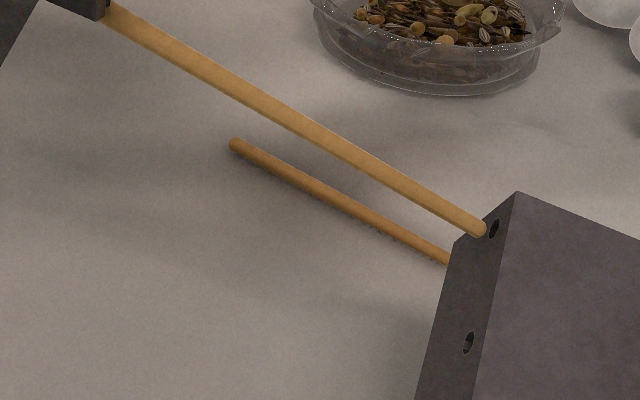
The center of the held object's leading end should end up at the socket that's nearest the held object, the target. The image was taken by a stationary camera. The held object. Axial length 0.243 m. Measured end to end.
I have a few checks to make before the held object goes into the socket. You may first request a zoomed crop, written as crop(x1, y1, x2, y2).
crop(410, 140, 540, 270)
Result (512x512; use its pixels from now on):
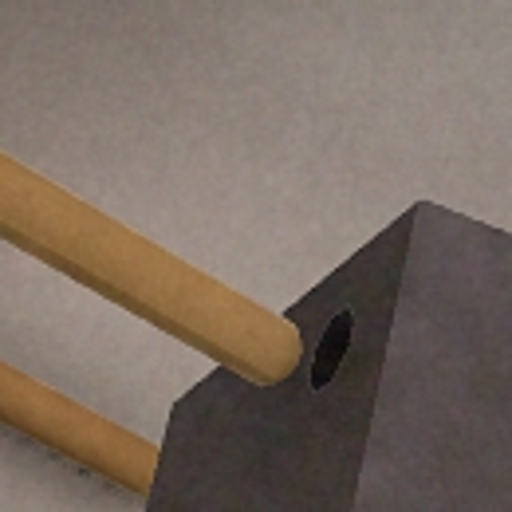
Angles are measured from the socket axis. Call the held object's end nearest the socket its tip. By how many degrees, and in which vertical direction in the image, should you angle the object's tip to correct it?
8.3° up
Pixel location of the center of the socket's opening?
(331, 349)
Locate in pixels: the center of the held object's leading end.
(290, 363)
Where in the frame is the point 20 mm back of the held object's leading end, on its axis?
(39, 216)
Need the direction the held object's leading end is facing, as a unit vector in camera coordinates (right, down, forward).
[0.86, 0.50, 0.04]
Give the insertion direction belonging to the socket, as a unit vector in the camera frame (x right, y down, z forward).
[0.93, 0.37, 0.05]
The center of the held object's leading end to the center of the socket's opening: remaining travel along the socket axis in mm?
3.0 mm
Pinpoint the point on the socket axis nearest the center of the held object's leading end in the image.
(291, 333)
